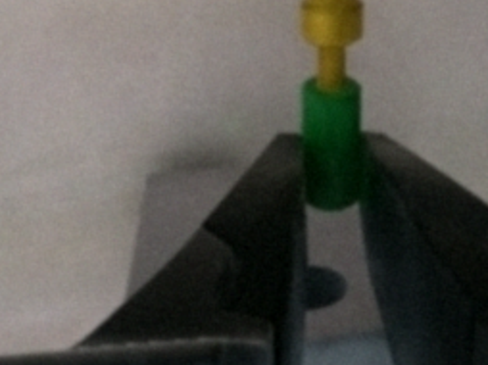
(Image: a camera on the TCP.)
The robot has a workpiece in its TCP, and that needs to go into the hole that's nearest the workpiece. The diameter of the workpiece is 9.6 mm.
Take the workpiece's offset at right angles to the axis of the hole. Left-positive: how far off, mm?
-4.0 mm

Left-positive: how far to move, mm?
4.0 mm

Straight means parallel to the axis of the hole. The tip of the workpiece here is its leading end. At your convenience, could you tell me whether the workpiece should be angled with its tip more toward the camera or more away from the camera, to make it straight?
Toward

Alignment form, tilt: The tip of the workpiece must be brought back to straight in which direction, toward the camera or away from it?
The tip must be brought back 12° toward the camera.

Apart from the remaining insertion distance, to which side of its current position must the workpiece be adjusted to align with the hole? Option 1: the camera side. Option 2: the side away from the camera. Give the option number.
2

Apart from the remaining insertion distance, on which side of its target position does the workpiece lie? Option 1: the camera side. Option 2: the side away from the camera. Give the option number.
1

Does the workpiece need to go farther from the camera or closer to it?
Farther from the camera, by 3.5 mm.
